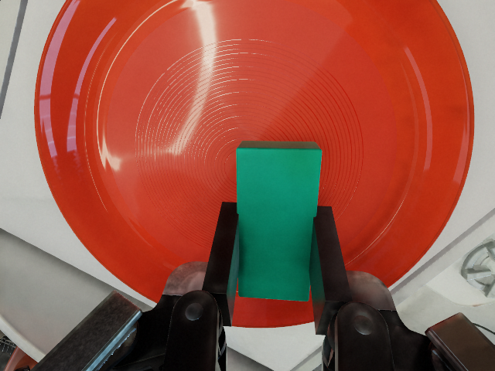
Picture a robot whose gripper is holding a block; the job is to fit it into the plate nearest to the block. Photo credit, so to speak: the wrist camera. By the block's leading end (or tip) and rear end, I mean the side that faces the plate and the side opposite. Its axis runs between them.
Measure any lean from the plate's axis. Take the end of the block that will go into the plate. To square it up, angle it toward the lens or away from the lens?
Toward the lens
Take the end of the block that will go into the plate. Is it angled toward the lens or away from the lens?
Away from the lens
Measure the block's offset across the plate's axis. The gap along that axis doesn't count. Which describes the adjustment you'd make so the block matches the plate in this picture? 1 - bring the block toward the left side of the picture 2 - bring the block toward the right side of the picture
1
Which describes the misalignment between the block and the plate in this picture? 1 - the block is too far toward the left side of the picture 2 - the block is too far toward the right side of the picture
2
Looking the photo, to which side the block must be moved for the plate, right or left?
Left
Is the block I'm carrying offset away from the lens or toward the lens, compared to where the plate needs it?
It's offset away from the lens.
